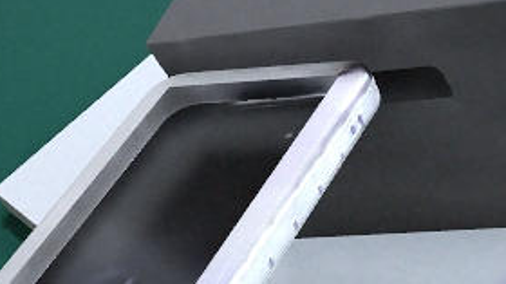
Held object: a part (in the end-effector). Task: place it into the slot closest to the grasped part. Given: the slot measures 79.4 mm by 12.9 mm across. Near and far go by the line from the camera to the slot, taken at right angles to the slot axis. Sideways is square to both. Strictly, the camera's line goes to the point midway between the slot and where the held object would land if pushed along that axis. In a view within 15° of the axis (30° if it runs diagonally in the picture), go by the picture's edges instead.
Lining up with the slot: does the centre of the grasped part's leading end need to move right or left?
Right
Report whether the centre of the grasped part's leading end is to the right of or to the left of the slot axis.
Left
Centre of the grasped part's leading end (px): [273, 80]
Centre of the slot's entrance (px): [333, 92]
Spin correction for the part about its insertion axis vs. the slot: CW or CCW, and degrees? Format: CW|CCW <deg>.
CCW 3
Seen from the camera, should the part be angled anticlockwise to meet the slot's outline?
Yes
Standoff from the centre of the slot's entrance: 2.7 mm
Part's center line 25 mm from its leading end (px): [235, 131]
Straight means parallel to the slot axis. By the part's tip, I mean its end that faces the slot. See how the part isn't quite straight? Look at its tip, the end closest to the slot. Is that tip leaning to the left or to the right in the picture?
Right
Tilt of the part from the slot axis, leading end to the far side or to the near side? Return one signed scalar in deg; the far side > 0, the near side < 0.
7
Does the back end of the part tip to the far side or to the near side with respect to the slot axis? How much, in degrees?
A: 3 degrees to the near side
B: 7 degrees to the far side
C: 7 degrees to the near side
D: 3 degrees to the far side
C
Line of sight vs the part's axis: 47 degrees
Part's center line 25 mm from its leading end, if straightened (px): [240, 141]
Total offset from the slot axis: 18.1 mm
